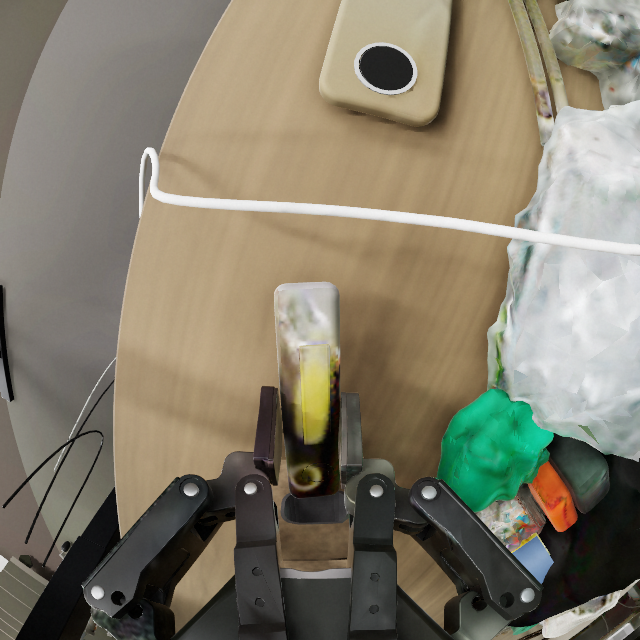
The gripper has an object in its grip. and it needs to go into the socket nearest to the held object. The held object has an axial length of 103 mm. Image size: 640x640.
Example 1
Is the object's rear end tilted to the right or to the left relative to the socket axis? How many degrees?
right, 0.7°
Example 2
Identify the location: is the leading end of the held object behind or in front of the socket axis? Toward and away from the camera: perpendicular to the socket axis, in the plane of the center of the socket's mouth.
behind
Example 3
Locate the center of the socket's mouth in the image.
[316, 506]
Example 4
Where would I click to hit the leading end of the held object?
[314, 491]
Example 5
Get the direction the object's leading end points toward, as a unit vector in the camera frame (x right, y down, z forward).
[0.02, 0.97, 0.23]
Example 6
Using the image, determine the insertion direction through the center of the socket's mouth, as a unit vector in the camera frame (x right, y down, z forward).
[0.03, 0.97, 0.25]
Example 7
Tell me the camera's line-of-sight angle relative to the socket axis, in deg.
42.7°
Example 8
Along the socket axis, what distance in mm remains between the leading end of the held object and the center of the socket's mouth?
2.3 mm
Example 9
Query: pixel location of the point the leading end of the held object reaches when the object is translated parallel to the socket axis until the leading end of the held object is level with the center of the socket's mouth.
[314, 494]
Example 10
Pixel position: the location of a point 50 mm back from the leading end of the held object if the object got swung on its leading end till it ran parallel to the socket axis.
[309, 408]
